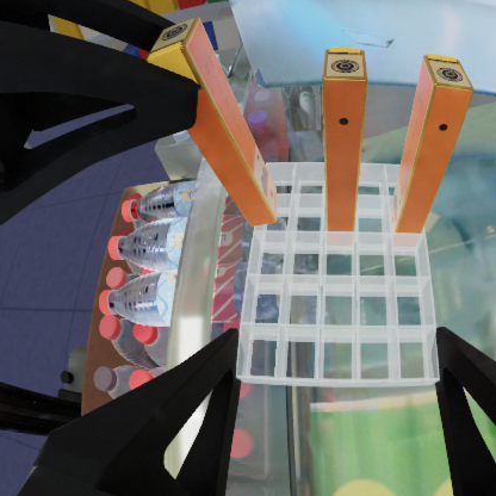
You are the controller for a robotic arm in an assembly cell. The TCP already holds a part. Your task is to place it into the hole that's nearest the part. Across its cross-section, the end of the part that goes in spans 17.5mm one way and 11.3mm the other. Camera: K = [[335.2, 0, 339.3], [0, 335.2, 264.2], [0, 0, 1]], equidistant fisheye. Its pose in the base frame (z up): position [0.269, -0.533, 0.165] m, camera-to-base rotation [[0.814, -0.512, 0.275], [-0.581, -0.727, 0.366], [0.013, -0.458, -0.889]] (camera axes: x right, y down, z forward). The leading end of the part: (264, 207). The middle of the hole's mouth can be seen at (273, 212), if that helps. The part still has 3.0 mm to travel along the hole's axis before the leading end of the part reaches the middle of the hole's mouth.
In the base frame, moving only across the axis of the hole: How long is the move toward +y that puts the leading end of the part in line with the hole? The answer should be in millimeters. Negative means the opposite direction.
-2.3

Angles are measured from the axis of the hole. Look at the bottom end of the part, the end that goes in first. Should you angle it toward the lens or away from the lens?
toward

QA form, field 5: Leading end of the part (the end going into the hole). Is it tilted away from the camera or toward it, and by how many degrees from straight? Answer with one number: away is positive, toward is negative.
2°

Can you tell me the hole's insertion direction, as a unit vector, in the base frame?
[0.00, 0.00, -1.00]

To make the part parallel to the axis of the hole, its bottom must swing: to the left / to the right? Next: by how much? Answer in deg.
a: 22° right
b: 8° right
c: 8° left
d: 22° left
c

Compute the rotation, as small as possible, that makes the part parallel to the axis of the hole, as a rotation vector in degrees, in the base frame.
[1, 8, 0]

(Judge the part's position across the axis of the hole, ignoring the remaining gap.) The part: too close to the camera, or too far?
Too far

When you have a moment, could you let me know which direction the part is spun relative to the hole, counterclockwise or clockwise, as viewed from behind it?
Counterclockwise

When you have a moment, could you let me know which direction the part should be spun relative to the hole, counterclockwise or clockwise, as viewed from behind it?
Clockwise
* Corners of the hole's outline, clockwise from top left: (261, 195), (290, 194), (286, 230), (255, 230)
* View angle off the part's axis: 38°
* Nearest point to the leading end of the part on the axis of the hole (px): (272, 207)
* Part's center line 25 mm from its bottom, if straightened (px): (252, 165)
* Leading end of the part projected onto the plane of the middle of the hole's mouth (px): (265, 211)
